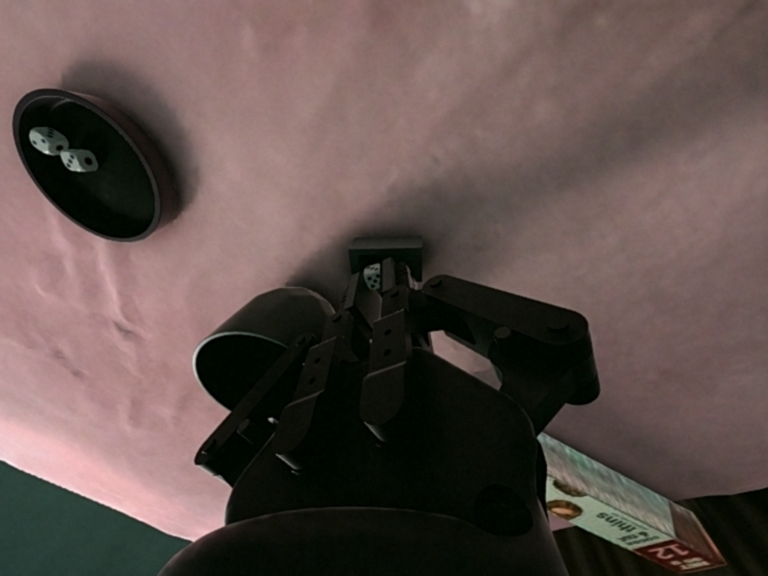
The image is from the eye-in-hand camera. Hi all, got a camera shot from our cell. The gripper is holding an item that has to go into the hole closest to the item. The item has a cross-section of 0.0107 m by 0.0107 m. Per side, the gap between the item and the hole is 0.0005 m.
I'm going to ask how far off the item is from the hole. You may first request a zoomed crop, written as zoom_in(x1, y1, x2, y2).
zoom_in(310, 220, 410, 320)
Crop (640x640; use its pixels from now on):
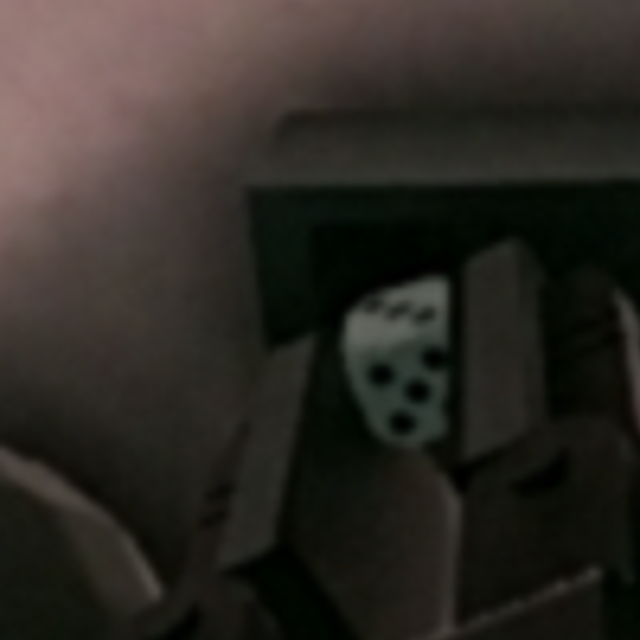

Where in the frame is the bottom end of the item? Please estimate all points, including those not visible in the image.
[421, 332]

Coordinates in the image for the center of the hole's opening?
[387, 290]

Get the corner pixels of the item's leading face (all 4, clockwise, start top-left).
[345, 300], [457, 265], [496, 364], [387, 397]

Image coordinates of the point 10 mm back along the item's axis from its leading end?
[418, 387]

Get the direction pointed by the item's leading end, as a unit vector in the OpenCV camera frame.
[0.01, -0.52, 0.85]

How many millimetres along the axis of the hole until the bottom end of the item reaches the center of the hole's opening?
4 mm

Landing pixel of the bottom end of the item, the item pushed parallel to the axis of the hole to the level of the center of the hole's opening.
[427, 313]

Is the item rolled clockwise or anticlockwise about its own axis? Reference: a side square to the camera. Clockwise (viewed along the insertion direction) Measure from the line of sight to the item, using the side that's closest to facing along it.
Anticlockwise

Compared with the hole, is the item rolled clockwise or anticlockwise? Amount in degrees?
15.1 degrees anticlockwise

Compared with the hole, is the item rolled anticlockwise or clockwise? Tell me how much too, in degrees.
15.1 degrees anticlockwise

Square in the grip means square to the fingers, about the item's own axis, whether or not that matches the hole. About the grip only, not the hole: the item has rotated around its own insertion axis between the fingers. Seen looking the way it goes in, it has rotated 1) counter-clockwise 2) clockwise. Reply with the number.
2

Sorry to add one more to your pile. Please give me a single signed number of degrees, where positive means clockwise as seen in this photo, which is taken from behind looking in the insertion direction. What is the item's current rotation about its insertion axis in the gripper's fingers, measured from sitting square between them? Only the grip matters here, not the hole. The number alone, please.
8.4
